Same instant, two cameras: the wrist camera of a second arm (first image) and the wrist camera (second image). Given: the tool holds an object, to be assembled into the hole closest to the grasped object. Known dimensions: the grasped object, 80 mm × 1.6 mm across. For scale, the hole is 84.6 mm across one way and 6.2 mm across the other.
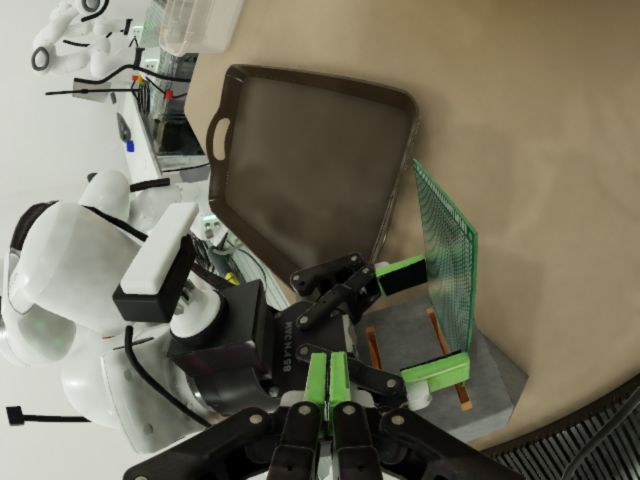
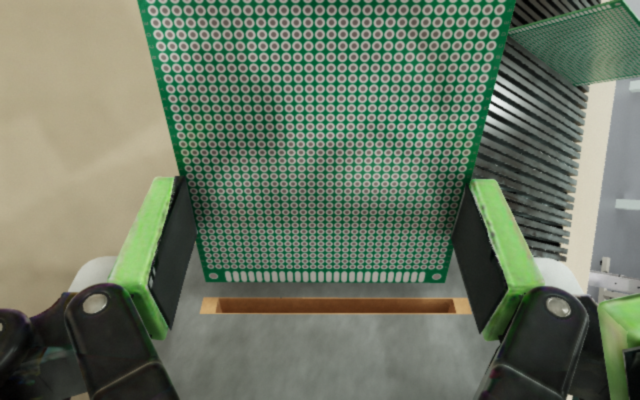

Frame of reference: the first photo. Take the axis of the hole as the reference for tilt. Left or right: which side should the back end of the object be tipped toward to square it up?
Left

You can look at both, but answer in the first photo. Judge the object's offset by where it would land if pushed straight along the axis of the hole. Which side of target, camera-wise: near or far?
Far.
